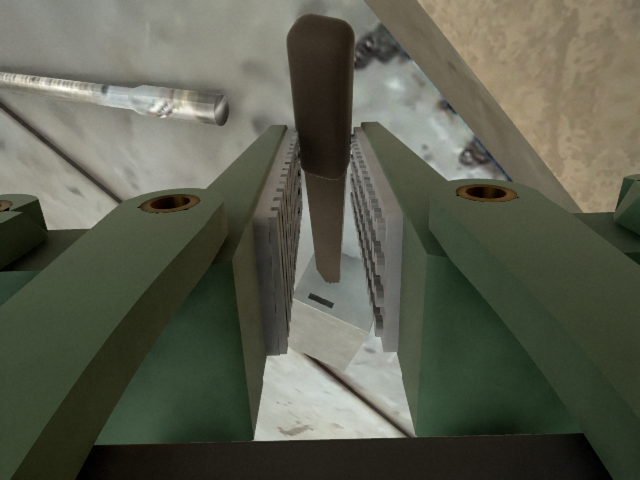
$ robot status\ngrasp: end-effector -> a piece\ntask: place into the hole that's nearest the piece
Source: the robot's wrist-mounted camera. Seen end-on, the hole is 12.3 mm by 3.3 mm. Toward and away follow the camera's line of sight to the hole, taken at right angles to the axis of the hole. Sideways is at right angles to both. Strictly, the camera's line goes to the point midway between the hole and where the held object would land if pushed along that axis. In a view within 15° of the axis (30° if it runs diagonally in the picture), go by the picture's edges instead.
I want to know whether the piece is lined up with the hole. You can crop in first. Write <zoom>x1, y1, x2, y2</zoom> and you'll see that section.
<zoom>270, 220, 380, 330</zoom>
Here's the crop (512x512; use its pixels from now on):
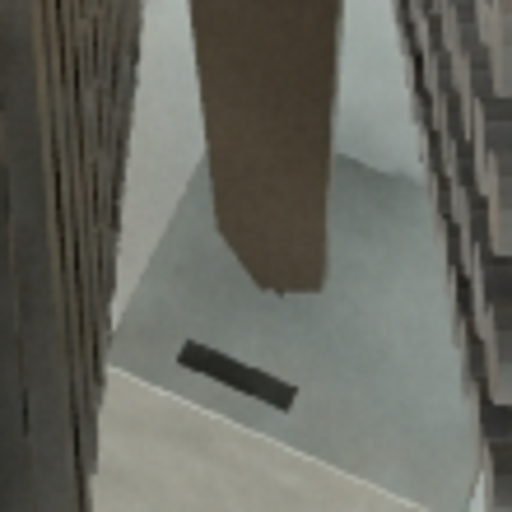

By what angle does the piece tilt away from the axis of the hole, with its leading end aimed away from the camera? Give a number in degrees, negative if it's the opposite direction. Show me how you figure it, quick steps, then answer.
Leading end at (272, 286)
30 mm back along its center line: (266, 126)
If it were straight, that would be at (363, 82)
The difference has a component of 67.3 px toward the camera
At about 8.96 px/mm, that's 67.3 / 8.96 = 7.5 mm
Its tail end leans asin(7.5 / 30) = 14° that way, so its leading end points away from the camera
Final answer: 14

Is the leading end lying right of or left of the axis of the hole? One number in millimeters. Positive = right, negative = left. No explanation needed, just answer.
-0.4

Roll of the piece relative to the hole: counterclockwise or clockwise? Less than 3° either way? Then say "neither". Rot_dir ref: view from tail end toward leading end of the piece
neither

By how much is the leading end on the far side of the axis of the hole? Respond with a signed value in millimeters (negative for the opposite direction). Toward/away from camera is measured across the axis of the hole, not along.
-0.7
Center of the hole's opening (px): (237, 375)
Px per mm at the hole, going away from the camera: 8.3
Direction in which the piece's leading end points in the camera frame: [0.03, 0.51, 0.86]
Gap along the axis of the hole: 16.2 mm
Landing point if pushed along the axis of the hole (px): (231, 379)
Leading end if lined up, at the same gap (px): (278, 282)
